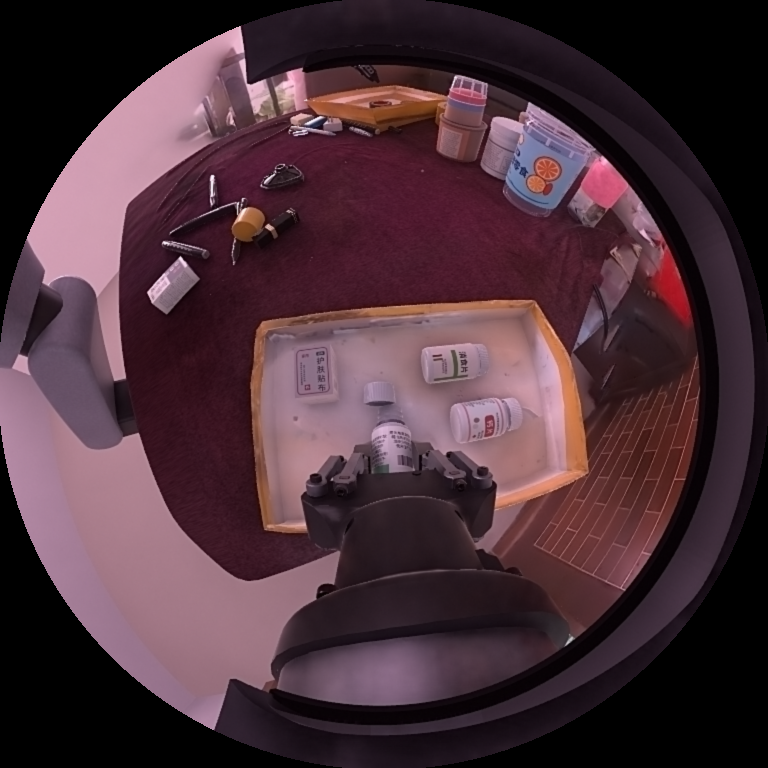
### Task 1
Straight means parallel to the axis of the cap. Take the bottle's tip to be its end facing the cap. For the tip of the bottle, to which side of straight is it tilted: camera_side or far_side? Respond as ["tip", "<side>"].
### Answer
["tip", "far_side"]

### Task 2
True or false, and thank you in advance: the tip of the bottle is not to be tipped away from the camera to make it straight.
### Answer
True

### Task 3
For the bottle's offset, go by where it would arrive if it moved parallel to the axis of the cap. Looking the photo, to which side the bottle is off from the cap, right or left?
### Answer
Right
